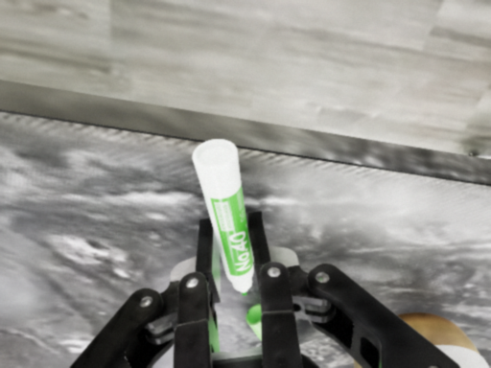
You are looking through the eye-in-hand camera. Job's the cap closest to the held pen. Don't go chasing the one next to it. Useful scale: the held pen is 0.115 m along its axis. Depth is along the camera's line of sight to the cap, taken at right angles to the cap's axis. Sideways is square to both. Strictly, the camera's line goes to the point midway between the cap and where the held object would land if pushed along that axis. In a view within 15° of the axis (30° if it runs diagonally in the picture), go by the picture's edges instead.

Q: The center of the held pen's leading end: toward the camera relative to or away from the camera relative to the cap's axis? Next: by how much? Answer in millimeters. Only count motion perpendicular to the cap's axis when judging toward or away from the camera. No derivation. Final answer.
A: toward, 3.8 mm
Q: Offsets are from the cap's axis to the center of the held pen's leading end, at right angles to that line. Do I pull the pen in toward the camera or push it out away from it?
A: Push it out away from the camera, 3.8 mm.
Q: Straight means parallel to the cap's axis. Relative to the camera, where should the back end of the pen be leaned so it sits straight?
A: Away from the camera
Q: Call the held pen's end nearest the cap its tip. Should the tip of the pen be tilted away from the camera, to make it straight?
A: No
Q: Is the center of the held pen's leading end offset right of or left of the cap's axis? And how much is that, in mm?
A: right, 3.8 mm
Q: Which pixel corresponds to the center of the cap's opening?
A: [255, 314]
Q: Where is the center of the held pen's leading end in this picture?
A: [244, 293]
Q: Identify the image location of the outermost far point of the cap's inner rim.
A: [250, 309]
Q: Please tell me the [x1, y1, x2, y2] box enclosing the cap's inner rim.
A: [247, 305, 263, 323]
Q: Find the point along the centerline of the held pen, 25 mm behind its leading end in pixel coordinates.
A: [240, 272]
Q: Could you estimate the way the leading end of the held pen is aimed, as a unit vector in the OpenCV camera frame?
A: [0.10, 0.70, 0.70]
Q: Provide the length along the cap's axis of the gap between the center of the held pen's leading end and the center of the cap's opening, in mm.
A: 23.2 mm
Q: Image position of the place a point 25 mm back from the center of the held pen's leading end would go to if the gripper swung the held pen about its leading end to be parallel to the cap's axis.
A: [223, 269]
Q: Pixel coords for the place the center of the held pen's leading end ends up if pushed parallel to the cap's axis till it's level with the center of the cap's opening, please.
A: [262, 313]
